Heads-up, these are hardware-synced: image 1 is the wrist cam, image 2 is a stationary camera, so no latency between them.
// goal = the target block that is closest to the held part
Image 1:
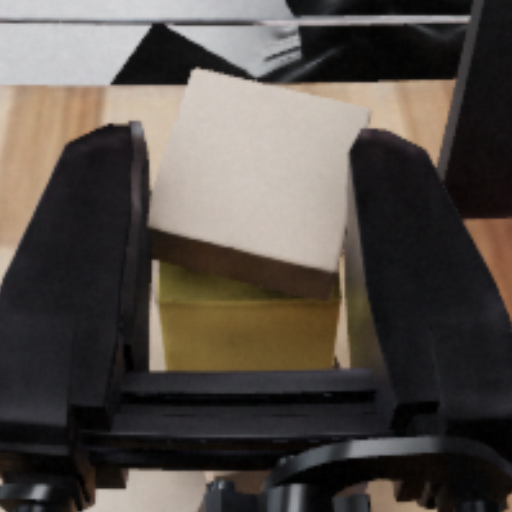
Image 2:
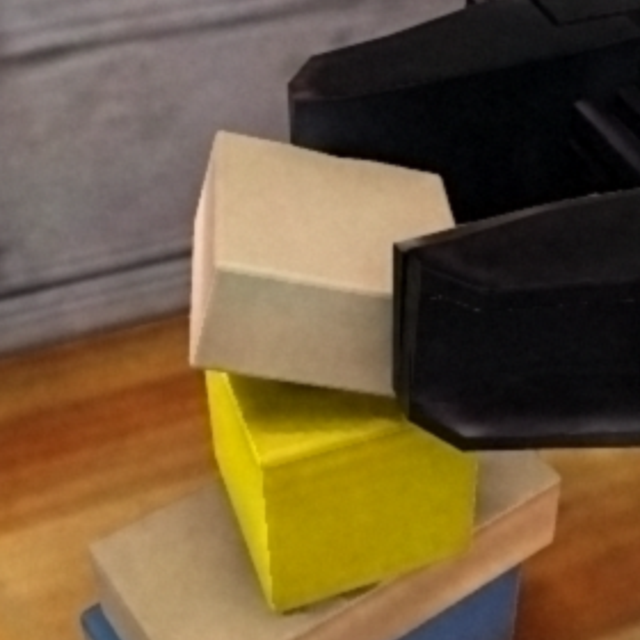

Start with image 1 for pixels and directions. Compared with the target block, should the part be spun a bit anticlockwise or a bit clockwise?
anticlockwise
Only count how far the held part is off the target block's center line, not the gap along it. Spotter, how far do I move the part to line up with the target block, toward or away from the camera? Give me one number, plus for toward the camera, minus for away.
+2.3 mm
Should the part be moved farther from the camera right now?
No
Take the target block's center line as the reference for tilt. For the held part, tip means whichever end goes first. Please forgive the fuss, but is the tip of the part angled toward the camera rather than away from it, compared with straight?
No
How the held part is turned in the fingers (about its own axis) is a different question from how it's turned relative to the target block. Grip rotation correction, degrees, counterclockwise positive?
+14°
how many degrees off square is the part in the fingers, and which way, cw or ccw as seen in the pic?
14° cw
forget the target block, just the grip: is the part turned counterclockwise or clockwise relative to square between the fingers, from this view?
clockwise
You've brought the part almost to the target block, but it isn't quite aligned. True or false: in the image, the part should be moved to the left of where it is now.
True
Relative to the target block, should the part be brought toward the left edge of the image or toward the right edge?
It should be brought toward the left edge.
